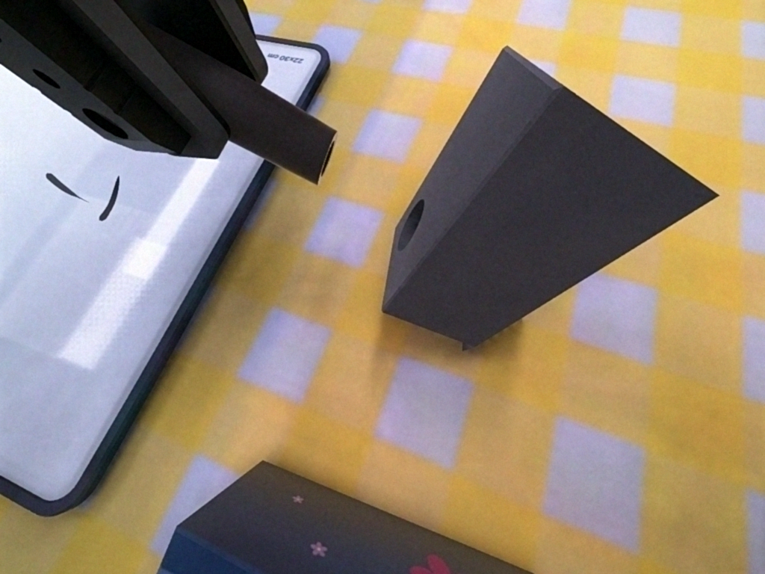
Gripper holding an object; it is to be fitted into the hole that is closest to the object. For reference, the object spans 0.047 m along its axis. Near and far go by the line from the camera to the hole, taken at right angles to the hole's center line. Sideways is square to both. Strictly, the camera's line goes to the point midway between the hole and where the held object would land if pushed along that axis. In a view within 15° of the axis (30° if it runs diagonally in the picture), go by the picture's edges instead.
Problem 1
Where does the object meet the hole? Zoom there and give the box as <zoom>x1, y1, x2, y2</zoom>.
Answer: <zoom>110, 0, 470, 360</zoom>
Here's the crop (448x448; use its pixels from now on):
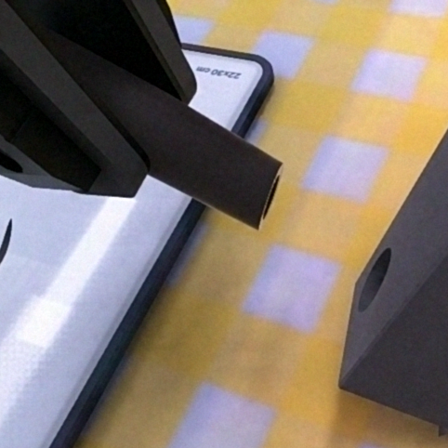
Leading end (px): (272, 198)
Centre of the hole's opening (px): (373, 280)
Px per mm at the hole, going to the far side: 1.0
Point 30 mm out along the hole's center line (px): (251, 223)
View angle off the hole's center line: 77.0°
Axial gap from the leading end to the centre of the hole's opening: 27.9 mm
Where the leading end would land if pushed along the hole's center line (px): (384, 253)
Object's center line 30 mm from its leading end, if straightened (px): (129, 127)

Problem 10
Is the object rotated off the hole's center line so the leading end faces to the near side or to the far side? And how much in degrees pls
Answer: Far side, 4.7°

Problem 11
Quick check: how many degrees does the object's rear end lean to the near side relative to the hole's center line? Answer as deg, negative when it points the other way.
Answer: 4.7

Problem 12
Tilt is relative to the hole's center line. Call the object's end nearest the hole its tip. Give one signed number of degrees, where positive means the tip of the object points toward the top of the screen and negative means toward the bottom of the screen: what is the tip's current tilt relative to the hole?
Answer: -2.0

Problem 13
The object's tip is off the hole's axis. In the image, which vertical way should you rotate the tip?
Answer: Up
